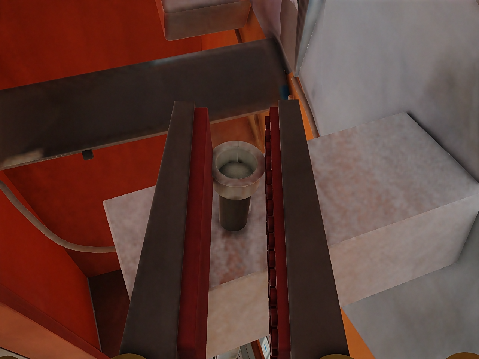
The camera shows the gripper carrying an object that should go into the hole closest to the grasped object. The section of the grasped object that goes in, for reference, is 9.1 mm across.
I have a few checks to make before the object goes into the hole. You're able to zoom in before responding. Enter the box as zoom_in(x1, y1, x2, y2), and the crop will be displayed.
zoom_in(120, 150, 300, 330)
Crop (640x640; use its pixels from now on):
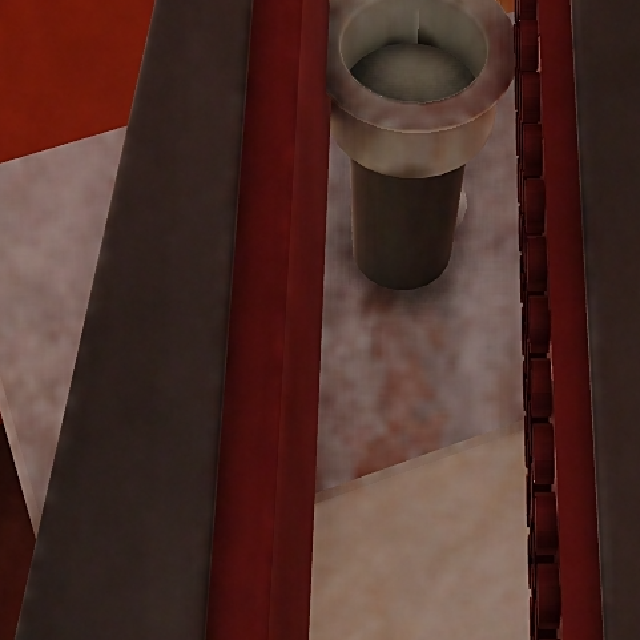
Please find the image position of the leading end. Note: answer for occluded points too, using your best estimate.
(401, 252)
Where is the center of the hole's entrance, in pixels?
(407, 203)
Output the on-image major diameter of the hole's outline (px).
117
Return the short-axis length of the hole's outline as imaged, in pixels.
87
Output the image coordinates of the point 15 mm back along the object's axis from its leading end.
(408, 145)
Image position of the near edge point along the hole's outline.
(410, 249)
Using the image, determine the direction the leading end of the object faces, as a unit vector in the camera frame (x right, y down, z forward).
[-0.04, 0.61, 0.79]
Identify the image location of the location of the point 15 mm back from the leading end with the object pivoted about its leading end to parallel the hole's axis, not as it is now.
(393, 127)
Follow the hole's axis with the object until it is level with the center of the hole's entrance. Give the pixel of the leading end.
(402, 264)
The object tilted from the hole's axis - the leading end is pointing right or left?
left
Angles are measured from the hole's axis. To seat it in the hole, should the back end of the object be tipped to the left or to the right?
left
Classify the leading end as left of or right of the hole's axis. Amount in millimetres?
0.8 mm left
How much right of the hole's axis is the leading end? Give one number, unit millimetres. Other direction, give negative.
-0.8
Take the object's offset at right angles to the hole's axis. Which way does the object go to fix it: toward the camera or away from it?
Away from the camera, 6.8 mm.
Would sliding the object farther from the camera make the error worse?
No
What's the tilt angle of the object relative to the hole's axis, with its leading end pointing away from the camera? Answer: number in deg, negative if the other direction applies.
7
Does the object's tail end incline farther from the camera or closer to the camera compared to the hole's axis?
closer
